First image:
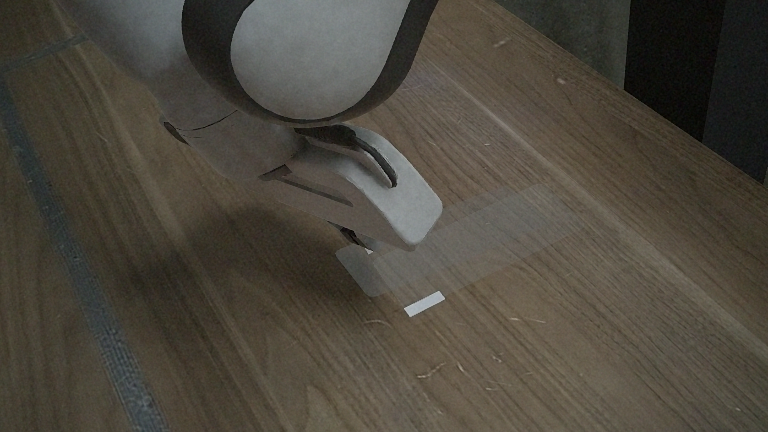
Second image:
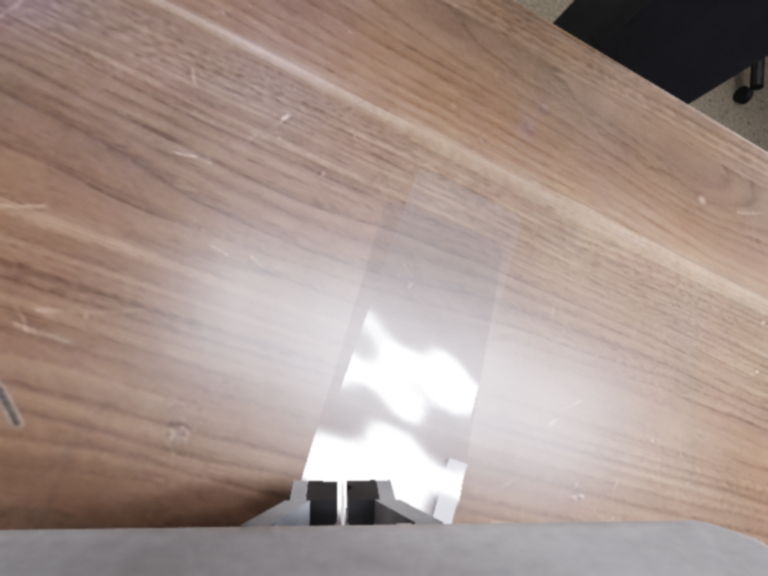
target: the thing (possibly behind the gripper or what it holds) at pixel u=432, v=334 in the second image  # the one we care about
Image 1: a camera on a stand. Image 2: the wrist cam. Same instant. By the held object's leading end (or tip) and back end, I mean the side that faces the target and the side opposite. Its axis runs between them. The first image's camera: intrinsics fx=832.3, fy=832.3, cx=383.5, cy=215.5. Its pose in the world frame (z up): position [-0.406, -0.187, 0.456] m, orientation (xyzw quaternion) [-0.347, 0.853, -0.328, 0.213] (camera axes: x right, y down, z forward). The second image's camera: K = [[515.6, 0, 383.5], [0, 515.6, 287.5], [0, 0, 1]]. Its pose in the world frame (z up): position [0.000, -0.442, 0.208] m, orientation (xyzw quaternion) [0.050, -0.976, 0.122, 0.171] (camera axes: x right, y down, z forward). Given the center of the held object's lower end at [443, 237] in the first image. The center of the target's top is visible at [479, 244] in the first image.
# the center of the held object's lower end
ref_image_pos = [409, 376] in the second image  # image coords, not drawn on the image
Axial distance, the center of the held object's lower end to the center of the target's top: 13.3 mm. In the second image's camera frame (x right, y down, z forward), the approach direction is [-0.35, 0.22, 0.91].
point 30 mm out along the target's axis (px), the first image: [477, 216]
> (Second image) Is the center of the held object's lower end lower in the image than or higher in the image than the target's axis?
lower
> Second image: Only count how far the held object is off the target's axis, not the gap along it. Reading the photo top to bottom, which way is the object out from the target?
Toward the bottom
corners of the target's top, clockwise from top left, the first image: [369, 260], [541, 180], [591, 228], [409, 317]
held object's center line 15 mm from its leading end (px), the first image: [442, 221]
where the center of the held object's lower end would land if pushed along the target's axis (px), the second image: [397, 378]
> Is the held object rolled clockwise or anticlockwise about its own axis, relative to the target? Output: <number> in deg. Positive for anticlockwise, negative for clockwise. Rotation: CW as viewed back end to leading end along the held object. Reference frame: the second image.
2
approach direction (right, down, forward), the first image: [0.14, 0.71, 0.69]
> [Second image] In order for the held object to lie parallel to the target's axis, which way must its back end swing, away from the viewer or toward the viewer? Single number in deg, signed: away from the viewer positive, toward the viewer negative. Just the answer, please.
1
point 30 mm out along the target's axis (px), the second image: [466, 323]
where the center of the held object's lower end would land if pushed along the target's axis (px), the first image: [444, 250]
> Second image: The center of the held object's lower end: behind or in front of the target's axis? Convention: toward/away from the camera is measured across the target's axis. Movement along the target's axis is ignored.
in front
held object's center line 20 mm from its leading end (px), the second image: [428, 366]
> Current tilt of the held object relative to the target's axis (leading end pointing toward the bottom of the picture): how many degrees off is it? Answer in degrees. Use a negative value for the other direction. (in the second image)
8
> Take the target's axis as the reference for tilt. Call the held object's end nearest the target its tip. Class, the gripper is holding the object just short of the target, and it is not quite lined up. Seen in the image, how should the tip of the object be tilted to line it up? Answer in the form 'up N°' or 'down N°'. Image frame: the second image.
up 8°
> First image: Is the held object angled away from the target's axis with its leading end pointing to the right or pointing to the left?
left
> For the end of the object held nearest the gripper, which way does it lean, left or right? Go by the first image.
right
